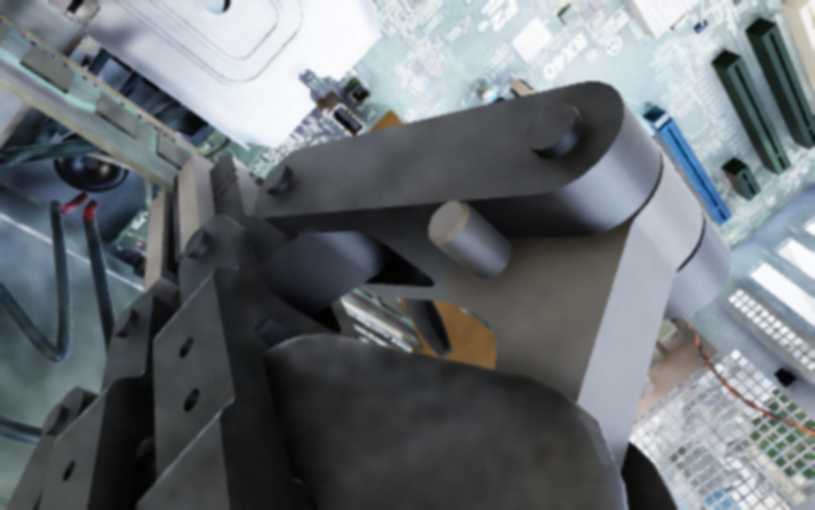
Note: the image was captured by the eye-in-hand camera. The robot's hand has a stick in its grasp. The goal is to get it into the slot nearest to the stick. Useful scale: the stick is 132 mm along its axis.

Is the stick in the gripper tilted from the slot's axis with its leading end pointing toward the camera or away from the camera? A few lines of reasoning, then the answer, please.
If it were straight, the stick would be seen about 50° from end-on
It's seen about 52° from end-on
Its rear end leans 52 - 50 = 2° away from the camera, so its leading end points toward the camera
Final answer: Toward

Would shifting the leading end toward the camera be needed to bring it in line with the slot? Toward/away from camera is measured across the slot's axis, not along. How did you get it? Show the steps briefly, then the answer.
Leading end at x=406, y=316, slot at x=424, y=312
Gap along the axis ≈ 2.6 mm
Pushed straight in, it lands at x=412, y=320
Its miss has a component of 5.6 px away from the camera
Scale that way ≈ 2.19 px/mm
Offset = 5.6 / 2.19 = 2.6 mm
Final answer: Yes

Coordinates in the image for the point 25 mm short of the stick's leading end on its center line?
x=347, y=276

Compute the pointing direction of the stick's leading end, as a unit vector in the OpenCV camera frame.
[0.65, 0.49, 0.57]

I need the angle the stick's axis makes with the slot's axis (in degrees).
2 deg
